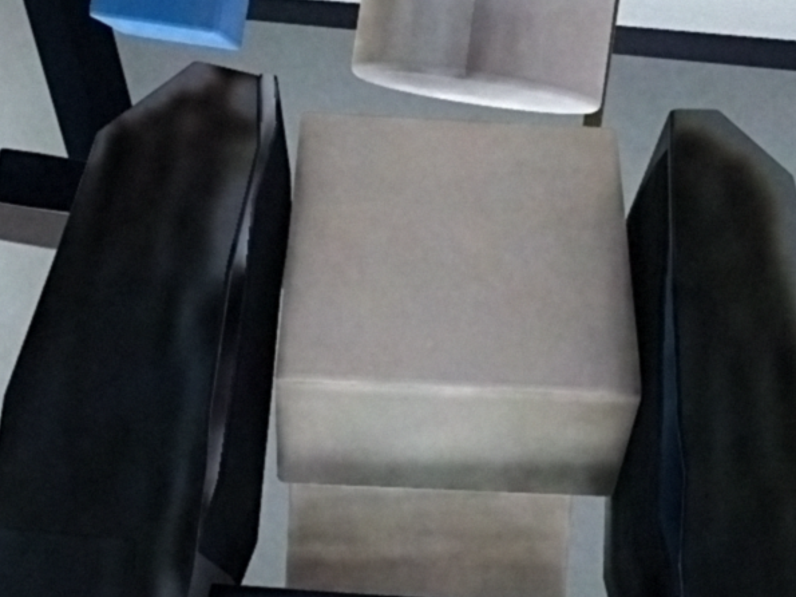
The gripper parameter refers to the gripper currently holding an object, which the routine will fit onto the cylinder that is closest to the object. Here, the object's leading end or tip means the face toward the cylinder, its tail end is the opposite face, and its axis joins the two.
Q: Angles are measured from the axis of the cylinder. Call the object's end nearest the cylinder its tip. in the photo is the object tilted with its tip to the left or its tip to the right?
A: left
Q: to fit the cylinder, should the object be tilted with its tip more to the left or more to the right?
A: right
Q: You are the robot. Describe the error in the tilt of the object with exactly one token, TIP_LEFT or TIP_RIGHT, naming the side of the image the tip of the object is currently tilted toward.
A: TIP_LEFT
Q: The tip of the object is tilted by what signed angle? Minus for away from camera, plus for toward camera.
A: -40°
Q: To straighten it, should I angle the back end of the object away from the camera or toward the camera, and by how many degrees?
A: Away from the camera, 40 degrees
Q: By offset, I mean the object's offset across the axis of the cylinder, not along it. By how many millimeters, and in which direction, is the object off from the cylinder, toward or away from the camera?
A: 17.8 mm toward the camera
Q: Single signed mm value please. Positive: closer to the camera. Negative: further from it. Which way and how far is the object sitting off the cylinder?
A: 17.8
